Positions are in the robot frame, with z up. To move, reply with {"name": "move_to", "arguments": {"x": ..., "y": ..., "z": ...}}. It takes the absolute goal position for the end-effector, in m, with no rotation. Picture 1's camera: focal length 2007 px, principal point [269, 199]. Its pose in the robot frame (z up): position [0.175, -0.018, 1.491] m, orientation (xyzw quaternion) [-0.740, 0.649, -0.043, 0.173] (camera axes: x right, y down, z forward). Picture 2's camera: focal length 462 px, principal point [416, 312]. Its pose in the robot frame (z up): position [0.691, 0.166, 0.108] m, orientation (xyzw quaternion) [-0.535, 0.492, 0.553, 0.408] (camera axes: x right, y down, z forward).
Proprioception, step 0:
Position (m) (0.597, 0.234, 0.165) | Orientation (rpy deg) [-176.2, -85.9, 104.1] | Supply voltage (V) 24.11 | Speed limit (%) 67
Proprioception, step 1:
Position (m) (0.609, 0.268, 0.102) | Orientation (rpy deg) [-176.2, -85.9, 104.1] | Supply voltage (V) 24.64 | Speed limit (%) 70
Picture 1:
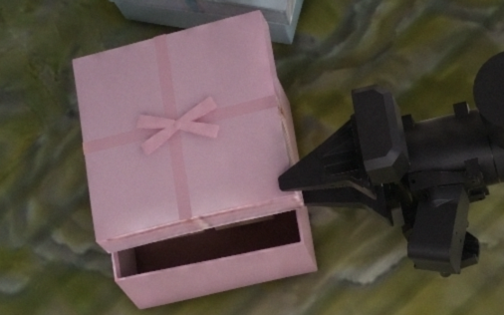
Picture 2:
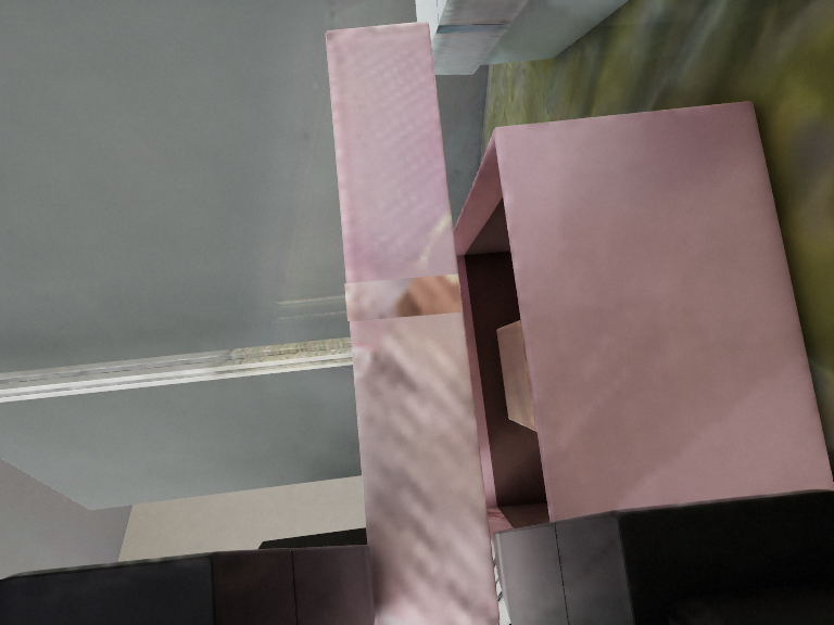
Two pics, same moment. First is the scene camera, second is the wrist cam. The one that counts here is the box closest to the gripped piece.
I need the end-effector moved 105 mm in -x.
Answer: {"name": "move_to", "arguments": {"x": 0.504, "y": 0.268, "z": 0.102}}
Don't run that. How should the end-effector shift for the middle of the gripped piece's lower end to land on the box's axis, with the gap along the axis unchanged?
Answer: {"name": "move_to", "arguments": {"x": 0.585, "y": 0.263, "z": 0.102}}
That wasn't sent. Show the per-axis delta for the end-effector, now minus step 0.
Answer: (0.012, 0.034, -0.063)
